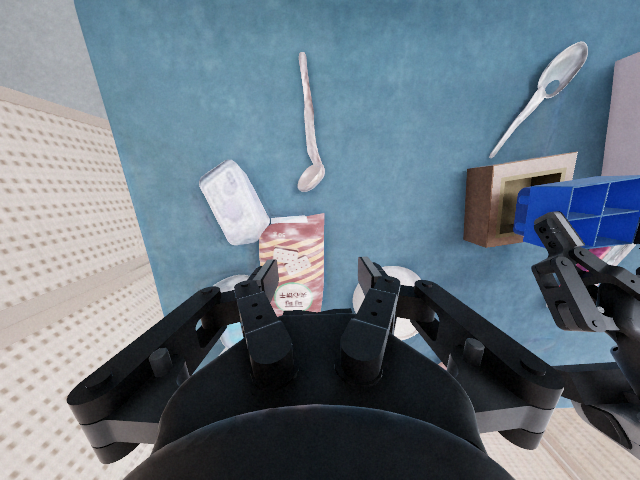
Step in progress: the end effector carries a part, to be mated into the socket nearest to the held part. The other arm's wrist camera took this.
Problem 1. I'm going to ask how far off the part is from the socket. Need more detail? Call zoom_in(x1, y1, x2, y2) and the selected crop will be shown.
zoom_in(440, 100, 640, 300)
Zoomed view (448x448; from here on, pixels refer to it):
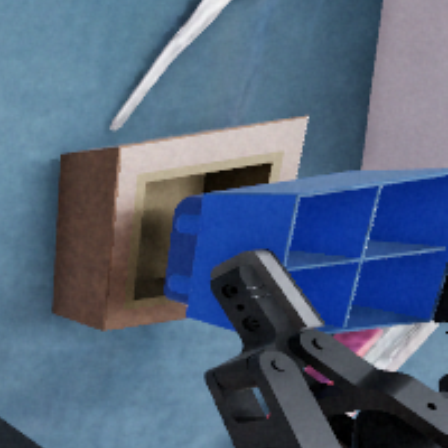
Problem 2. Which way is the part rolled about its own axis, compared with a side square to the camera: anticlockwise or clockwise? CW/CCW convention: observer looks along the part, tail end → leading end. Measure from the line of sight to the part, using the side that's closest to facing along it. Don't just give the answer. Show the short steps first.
Across its leading end, its midline runs from (218, 295) to (235, 188)
Square to the camera, that would run from (203, 295) to (252, 188)
So it's rolled about 16° anticlockwise
=> anticlockwise
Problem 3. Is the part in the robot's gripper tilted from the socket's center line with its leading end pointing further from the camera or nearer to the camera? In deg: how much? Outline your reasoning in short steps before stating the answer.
If it were straight, the part would be seen about 51° from end-on
It's seen about 47° from end-on
Its tail end leans 51 - 47 = 4° nearer to the camera, so its leading end points further from the camera
=> further, 4°
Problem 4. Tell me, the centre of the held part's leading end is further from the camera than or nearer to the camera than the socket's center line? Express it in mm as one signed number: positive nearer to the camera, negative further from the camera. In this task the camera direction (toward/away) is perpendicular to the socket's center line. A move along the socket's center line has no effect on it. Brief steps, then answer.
Leading end at (226, 244), socket at (199, 234)
Gap along the axis ≈ 12.9 mm
Pushed straight in, it lands at (200, 241)
Its miss has a component of 3.1 px further from the camera
Scale that way ≈ 1.69 px/mm
Offset = 3.1 / 1.69 = 1.8 mm
=> -1.8
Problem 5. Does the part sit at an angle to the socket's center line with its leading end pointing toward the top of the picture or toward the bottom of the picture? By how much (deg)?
up, 1°
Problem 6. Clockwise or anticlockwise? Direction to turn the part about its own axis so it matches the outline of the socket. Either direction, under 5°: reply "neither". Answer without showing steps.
neither
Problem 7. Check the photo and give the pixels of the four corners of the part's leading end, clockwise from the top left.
(175, 198), (298, 179), (275, 288), (161, 302)
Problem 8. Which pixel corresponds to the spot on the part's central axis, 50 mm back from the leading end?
(353, 258)
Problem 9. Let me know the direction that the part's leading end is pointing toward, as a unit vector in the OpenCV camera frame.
[0.06, -0.29, 0.96]
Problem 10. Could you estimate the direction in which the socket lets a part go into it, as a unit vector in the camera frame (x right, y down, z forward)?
[-0.01, -0.27, 0.96]
